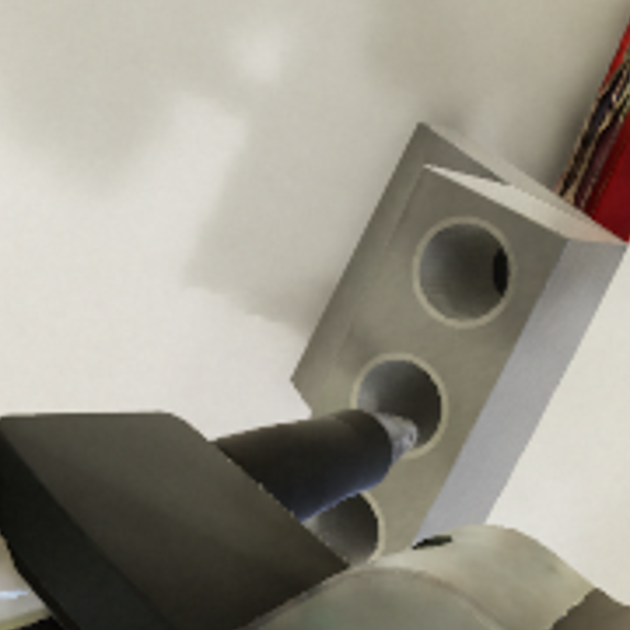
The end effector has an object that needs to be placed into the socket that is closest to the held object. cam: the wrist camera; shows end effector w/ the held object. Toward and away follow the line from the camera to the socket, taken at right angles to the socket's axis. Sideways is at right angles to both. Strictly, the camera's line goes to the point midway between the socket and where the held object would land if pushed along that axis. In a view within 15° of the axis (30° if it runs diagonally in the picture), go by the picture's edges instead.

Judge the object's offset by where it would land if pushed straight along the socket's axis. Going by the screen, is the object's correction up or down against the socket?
The correction is up on the screen.

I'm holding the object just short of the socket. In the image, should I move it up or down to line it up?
up

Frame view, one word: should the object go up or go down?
up

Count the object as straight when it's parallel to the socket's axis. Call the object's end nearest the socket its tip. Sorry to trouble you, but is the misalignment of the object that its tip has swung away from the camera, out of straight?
Yes

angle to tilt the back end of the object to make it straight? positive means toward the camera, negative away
-5.1°

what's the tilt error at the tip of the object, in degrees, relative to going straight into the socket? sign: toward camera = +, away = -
-5.1°
